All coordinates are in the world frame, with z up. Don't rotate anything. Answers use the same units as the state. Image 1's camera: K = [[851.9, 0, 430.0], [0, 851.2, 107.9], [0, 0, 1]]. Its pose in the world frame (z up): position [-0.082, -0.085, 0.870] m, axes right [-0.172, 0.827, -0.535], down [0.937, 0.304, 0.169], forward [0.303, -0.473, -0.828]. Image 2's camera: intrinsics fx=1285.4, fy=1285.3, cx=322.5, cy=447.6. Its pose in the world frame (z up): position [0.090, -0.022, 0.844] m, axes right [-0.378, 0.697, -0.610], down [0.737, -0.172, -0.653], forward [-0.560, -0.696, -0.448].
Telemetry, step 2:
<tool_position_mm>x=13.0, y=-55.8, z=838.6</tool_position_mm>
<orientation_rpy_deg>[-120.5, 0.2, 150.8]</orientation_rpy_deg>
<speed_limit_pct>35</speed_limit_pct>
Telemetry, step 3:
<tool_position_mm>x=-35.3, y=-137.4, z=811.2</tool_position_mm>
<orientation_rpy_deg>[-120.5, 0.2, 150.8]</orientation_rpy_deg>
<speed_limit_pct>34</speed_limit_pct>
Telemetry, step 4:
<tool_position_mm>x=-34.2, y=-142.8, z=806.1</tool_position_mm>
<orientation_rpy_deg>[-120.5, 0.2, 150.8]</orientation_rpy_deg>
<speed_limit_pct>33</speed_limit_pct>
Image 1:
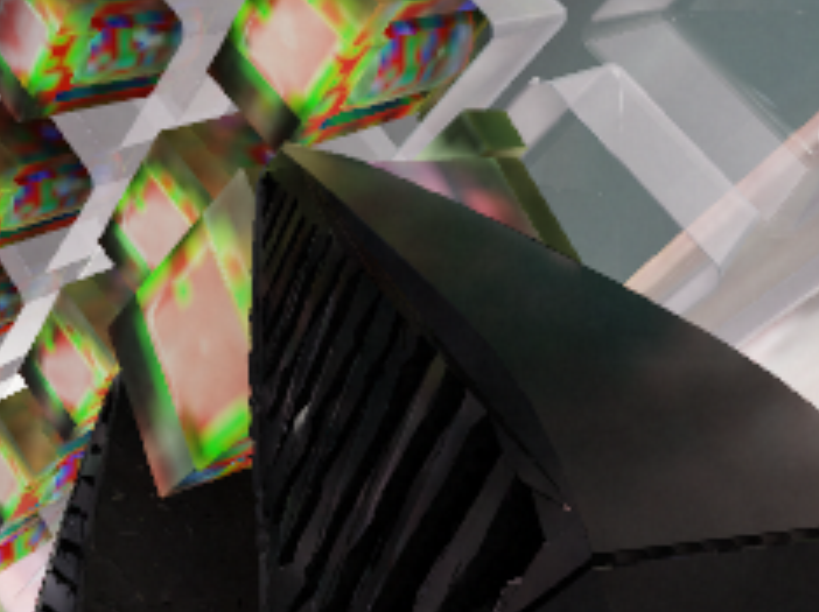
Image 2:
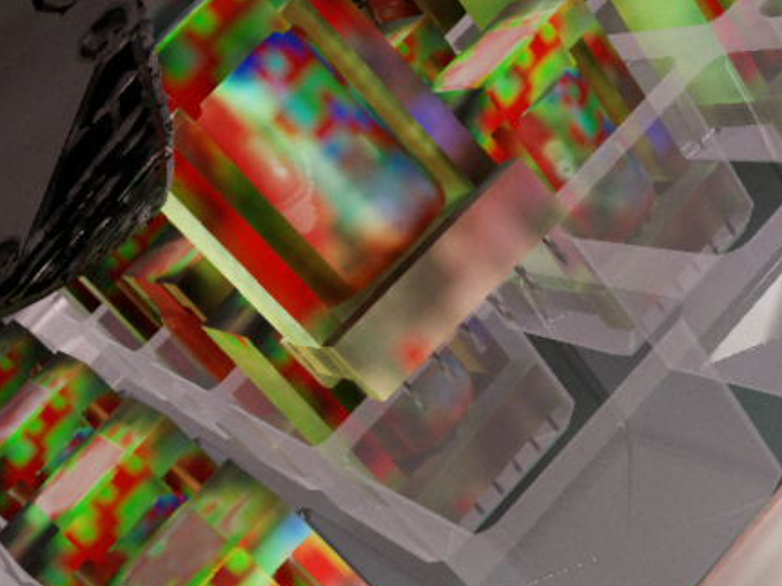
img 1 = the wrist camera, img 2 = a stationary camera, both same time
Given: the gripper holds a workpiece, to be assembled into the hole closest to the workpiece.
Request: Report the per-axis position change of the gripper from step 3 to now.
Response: x=1.1, y=-5.4, z=-5.1

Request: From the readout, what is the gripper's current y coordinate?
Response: -142.8

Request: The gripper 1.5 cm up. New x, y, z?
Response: x=-34.2, y=-142.8, z=821.1

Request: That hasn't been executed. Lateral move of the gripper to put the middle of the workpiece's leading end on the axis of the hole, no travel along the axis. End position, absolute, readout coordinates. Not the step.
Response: x=-33.8, y=-143.1, z=806.1
